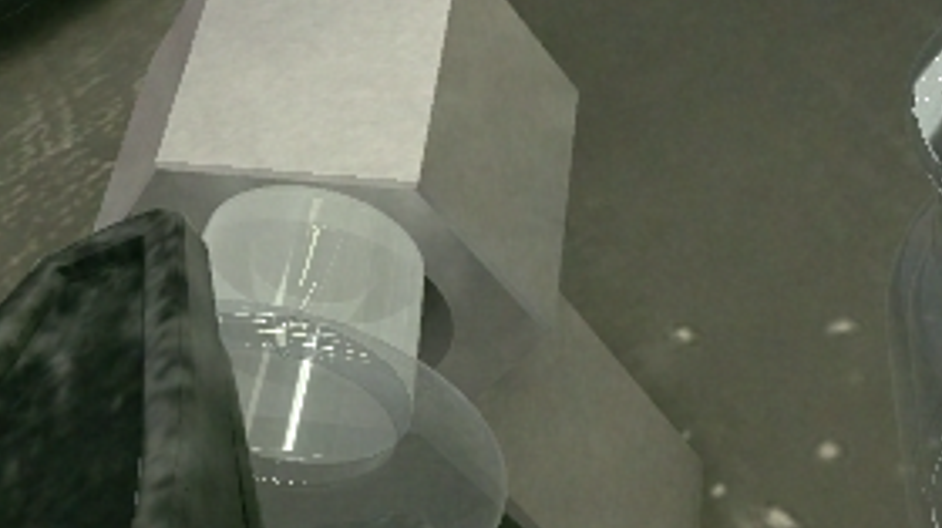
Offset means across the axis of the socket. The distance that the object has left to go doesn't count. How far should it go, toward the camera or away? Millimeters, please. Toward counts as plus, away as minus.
-10.1 mm
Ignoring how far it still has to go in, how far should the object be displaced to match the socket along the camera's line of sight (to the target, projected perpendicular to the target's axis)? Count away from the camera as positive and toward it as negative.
+10.1 mm
